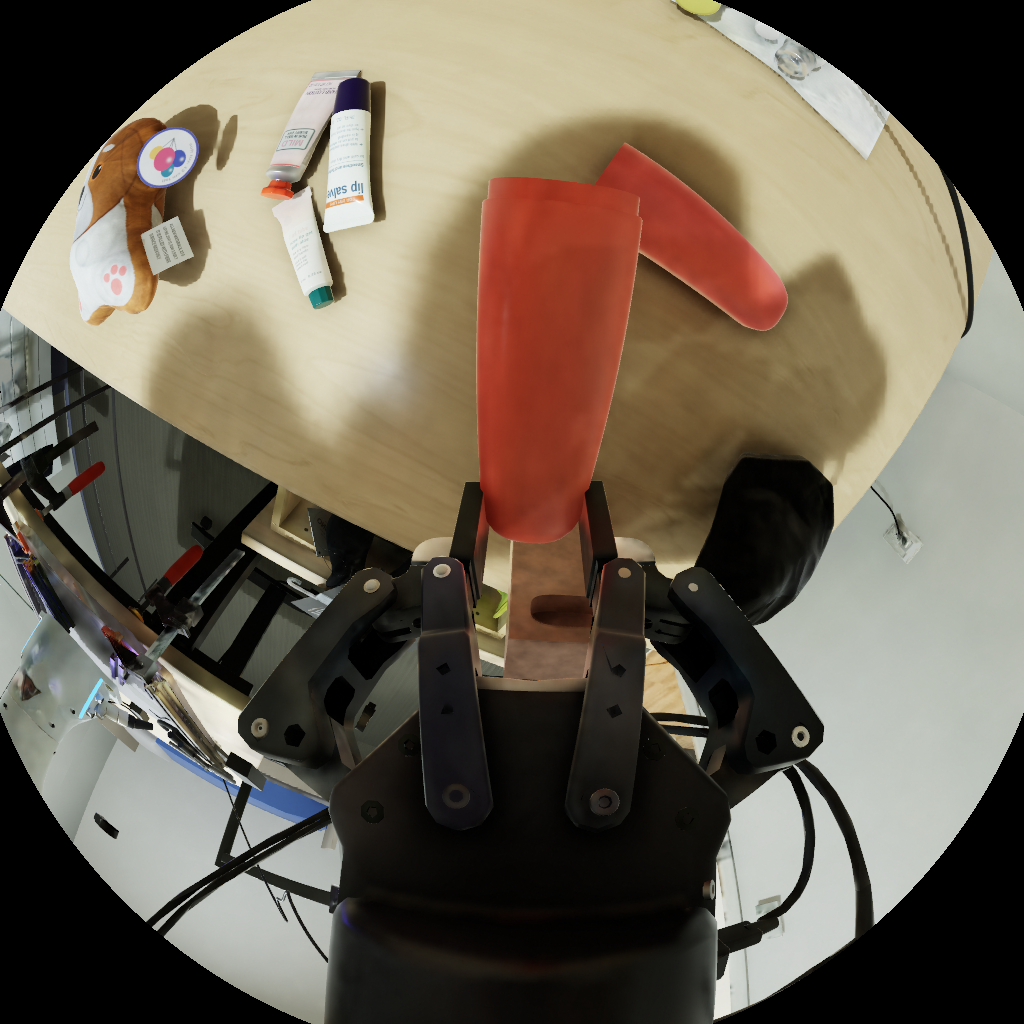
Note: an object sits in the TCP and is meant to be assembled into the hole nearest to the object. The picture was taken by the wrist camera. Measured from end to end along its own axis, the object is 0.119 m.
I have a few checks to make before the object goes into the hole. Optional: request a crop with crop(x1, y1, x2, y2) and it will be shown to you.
crop(290, 110, 910, 730)
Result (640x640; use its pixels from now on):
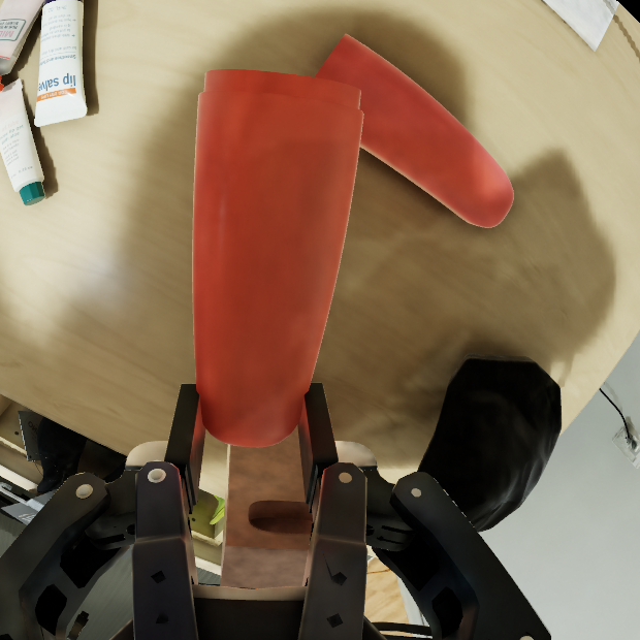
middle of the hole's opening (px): [291, 516]
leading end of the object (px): [246, 440]
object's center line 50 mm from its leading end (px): [261, 313]
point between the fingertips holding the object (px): [251, 402]
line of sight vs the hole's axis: 44 degrees
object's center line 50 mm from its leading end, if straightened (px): [263, 310]
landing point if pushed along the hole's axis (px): [238, 493]
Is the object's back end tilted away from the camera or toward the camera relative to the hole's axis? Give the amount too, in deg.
toward, 4 degrees
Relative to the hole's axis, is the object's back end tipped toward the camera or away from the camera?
toward
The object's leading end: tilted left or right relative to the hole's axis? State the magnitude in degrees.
0 degrees
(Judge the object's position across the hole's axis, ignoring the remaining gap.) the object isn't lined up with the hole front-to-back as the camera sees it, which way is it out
back, away from the camera
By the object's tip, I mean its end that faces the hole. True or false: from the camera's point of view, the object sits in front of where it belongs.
False
